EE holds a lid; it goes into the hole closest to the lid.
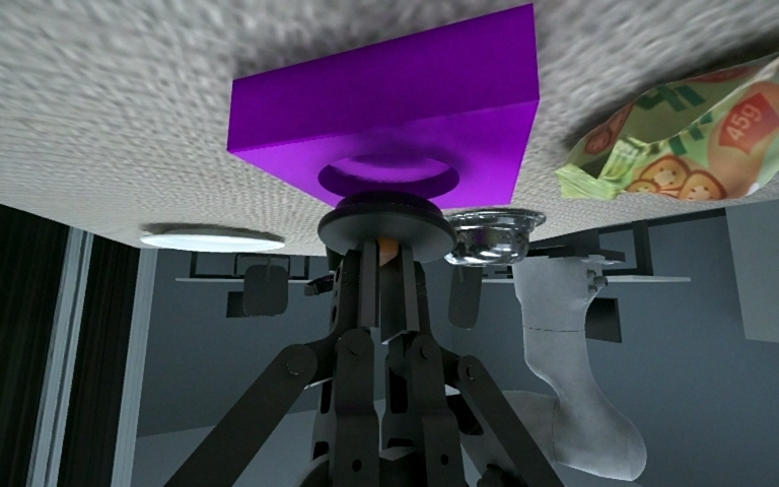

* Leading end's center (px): (389, 217)
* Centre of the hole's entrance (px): (388, 183)
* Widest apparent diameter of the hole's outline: 141 px
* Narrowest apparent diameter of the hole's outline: 49 px
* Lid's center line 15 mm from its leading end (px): (386, 249)
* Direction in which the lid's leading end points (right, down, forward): [0.07, -0.93, 0.36]
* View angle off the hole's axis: 71 degrees
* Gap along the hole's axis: 15.5 mm
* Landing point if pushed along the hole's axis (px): (389, 184)

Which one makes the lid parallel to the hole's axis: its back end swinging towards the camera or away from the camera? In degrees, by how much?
Away, 13 degrees

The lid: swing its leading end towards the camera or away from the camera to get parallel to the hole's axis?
Towards

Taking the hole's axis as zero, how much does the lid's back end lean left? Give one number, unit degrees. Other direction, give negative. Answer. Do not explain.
4

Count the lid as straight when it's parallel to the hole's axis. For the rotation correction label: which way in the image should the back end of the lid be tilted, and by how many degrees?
Right, 4°
